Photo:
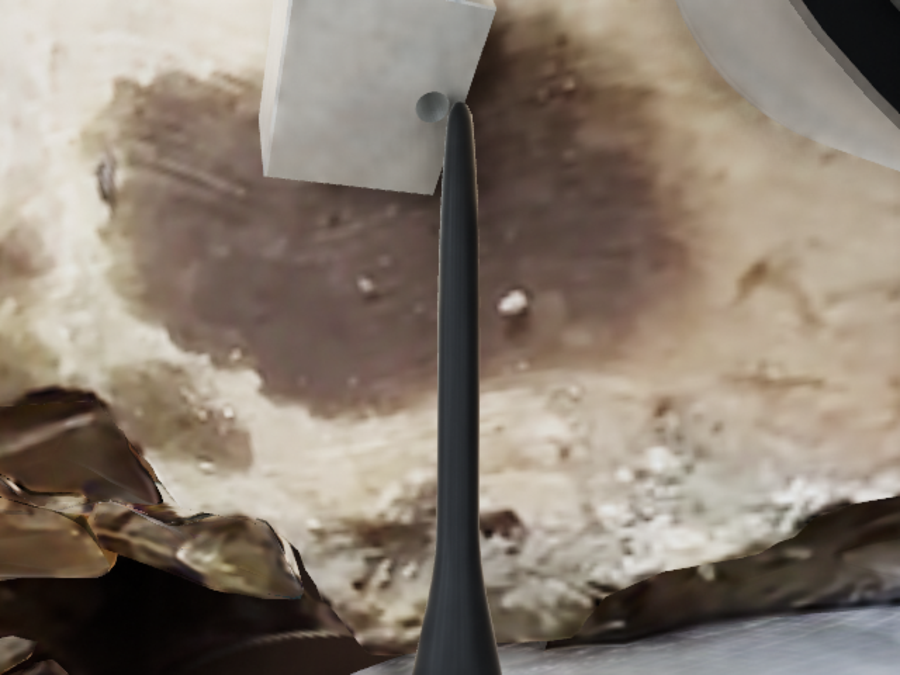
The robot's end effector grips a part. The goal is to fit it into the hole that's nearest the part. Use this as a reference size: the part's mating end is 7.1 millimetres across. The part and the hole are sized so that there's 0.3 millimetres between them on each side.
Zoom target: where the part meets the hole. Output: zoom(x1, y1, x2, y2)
zoom(380, 70, 530, 220)
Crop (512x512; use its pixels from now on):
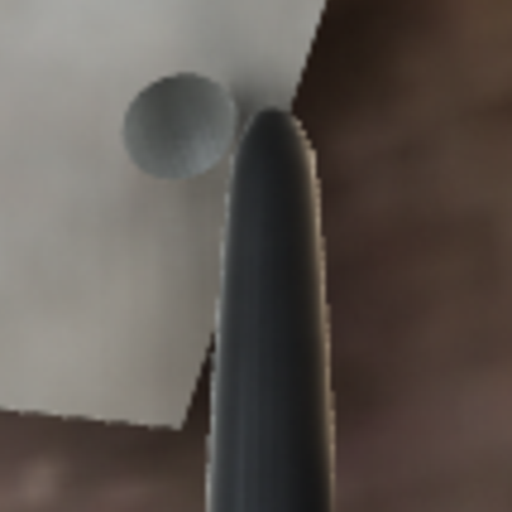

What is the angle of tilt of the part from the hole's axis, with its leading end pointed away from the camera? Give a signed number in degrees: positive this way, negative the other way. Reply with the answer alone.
-7

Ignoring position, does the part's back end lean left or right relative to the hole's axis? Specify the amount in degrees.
left, 15°

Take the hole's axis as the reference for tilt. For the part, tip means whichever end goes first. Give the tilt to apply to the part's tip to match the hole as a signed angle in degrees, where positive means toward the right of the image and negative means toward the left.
-15°

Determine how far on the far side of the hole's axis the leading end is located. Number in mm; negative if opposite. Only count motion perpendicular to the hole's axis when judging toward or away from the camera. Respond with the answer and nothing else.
2.2

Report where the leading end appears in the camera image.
(272, 128)

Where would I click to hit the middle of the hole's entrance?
(179, 127)

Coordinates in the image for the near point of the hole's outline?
(160, 78)

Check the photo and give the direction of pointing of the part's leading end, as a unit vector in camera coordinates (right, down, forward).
[0.01, -0.87, 0.49]

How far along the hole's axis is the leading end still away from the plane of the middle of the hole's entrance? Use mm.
0.9 mm

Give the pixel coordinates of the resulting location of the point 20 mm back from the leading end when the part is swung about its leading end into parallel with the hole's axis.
(345, 309)

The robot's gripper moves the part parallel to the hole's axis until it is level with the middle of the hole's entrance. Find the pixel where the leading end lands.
(270, 120)
